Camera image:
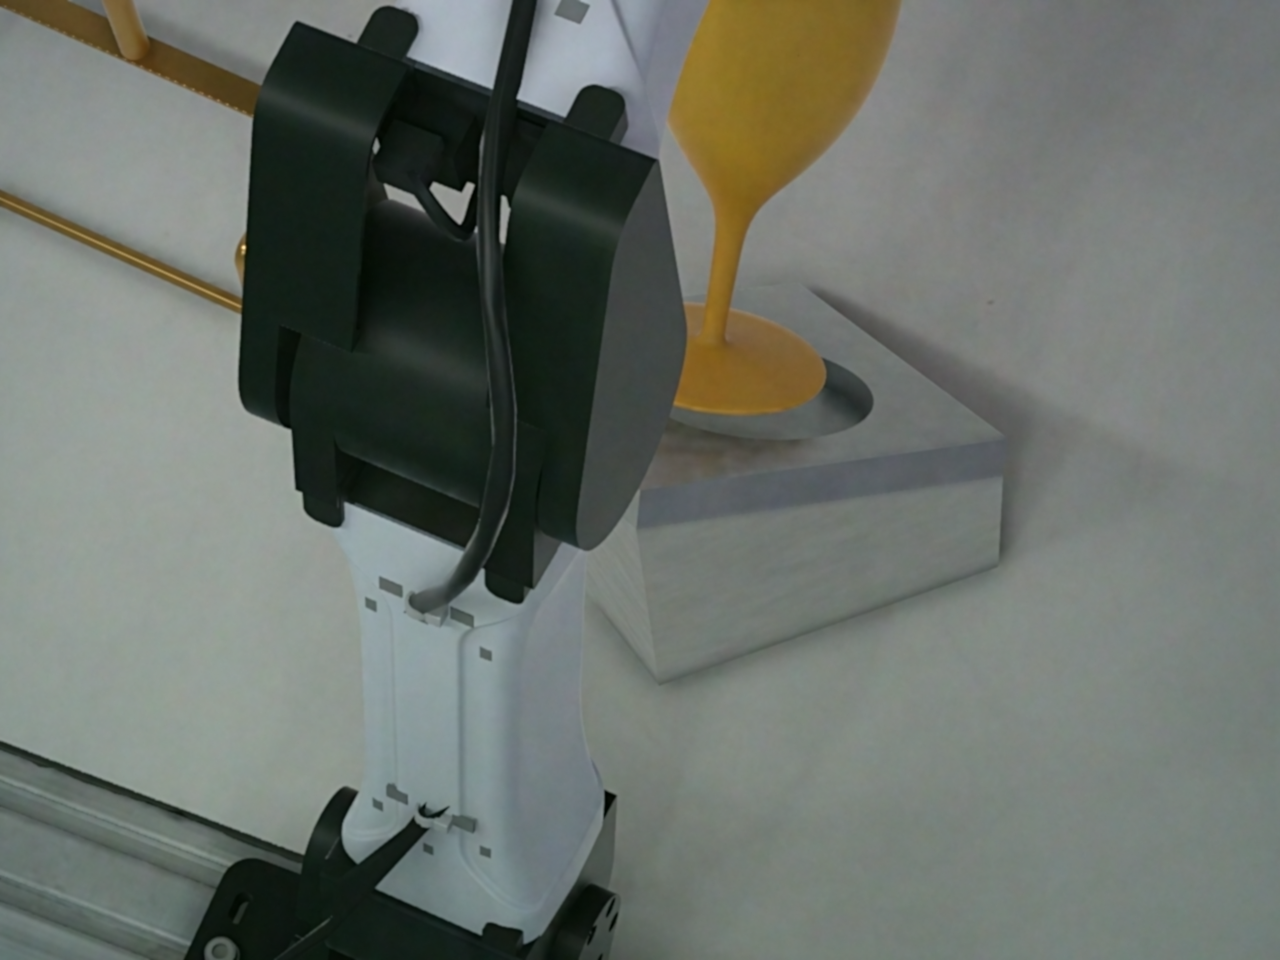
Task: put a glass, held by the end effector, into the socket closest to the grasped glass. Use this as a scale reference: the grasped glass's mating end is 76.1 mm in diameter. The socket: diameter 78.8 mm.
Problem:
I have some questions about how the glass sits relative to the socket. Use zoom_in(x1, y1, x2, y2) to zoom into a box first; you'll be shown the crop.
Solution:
zoom_in(350, 0, 1050, 700)
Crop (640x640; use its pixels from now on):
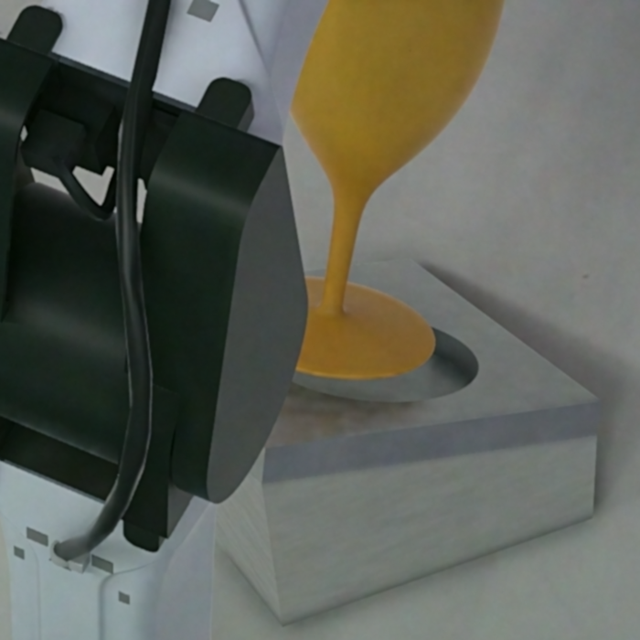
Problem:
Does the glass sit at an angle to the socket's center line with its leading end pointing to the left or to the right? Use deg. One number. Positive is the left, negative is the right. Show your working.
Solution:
Leading end at [327, 329]
50 mm back along its center line: [349, 200]
If it were straight, that would be at [341, 196]
The difference has a component of 8.0 px to the right
At about 2.89 px/mm, that's 8.0 / 2.89 = 2.8 mm
Its tail end leans asin(2.8 / 50) = 3° that way, so its leading end points to the left
Answer: +3
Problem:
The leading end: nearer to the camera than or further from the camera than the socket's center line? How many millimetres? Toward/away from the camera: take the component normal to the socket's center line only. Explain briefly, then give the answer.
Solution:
Leading end at [327, 329], socket at [368, 355]
Gap along the axis ≈ 10.9 mm
Pushed straight in, it lands at [324, 357]
Its miss has a component of 6.7 px nearer to the camera
Scale that way ≈ 1.11 px/mm
Offset = 6.7 / 1.11 = 6.0 mm
Answer: Nearer, 6.0 mm
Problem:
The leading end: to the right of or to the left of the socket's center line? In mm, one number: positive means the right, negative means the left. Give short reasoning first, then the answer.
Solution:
Leading end at [327, 329], socket at [368, 355]
Gap along the axis ≈ 10.9 mm
Pushed straight in, it lands at [324, 357]
Its miss has a component of 43.1 px to the left
Scale that way ≈ 2.83 px/mm
Offset = 43.1 / 2.83 = 15.2 mm
Answer: -15.2
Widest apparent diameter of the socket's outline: 222 px
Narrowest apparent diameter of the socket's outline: 87 px
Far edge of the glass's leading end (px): [333, 283]
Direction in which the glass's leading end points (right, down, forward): [-0.14, 0.87, 0.46]
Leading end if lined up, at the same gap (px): [371, 327]
